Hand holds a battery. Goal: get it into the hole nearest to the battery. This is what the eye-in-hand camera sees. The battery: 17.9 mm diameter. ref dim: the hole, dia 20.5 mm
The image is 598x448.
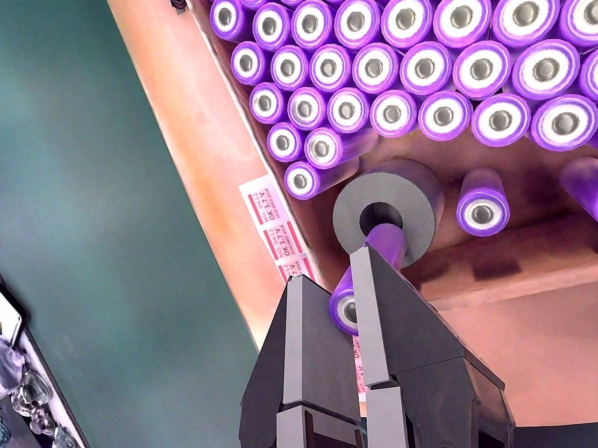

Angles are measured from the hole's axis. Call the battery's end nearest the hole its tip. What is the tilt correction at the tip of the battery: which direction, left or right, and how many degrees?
Right, 4.1°
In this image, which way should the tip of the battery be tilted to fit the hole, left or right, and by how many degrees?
Right, 4.1 degrees
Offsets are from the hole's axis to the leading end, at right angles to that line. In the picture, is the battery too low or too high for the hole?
It's too low in the picture.
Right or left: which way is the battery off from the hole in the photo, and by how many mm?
Right, 4.4 mm
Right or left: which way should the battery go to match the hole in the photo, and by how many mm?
Left, 4.4 mm
